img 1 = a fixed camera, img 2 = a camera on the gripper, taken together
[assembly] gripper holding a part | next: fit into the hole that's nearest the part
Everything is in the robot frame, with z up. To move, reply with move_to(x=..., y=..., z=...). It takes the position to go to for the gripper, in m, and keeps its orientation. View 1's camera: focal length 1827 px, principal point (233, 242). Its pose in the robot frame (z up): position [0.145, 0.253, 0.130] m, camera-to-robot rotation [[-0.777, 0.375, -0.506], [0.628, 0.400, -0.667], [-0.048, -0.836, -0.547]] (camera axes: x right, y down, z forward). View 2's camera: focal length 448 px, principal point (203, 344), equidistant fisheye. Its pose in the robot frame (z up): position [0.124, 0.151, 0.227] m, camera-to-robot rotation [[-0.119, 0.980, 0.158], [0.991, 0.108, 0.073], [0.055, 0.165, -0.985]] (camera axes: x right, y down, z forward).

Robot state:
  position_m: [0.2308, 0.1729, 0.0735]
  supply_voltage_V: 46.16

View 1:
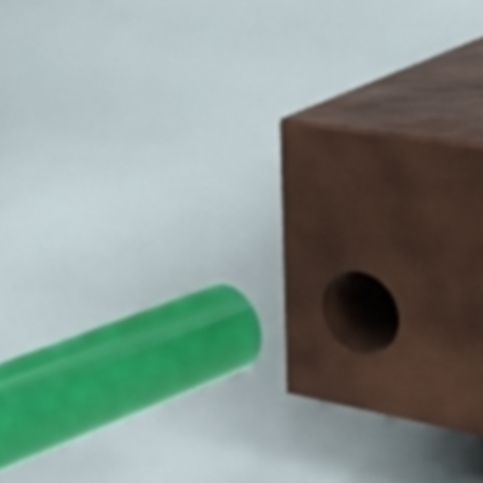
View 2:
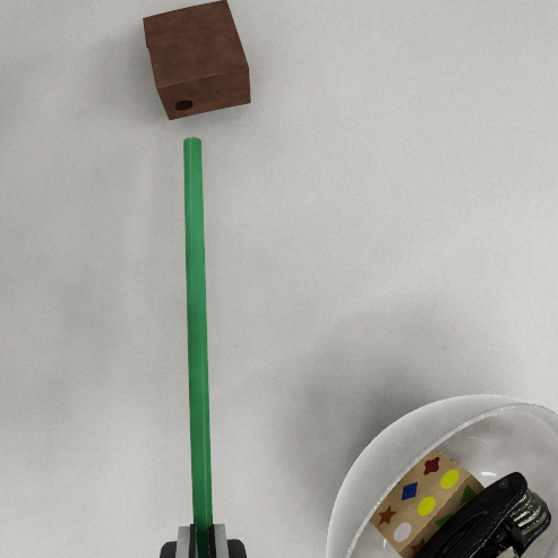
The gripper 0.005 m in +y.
move_to(x=0.2308, y=0.1779, z=0.0735)
